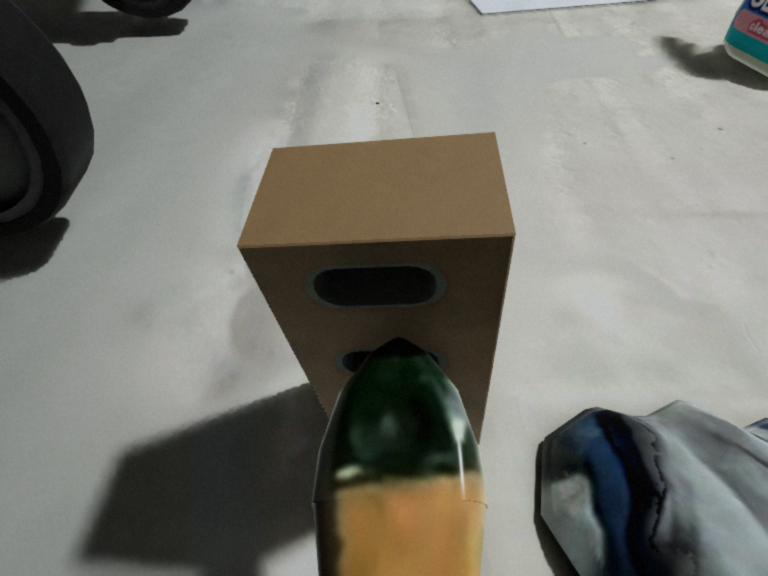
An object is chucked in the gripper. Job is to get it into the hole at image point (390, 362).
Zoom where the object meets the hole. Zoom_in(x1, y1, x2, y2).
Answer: zoom_in(210, 106, 680, 576)
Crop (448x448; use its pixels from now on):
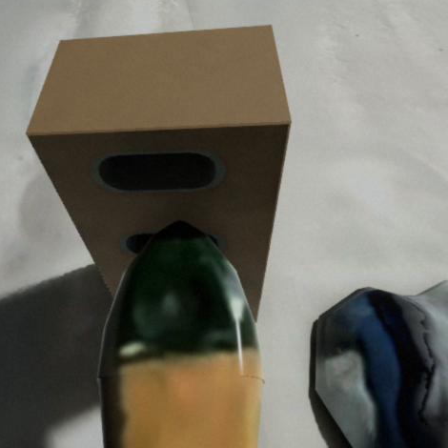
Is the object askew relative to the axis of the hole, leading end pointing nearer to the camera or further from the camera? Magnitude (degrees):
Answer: Nearer, 1 degree
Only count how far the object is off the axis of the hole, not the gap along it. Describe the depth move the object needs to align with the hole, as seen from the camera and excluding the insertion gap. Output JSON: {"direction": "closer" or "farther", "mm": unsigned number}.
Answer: {"direction": "farther", "mm": 19.9}
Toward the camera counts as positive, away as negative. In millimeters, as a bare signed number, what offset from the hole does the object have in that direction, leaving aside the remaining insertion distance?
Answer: 19.9
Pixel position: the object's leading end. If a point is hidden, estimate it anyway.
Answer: (179, 224)
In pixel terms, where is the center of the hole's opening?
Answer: (171, 244)
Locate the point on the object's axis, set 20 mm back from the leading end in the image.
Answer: (179, 291)
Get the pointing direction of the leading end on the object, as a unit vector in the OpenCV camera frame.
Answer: [0.02, -0.79, 0.62]
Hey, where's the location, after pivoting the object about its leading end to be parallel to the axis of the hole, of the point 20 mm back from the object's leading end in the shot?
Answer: (177, 290)
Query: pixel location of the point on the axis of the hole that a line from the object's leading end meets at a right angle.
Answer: (171, 256)
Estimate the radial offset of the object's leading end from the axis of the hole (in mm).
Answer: 20.0 mm
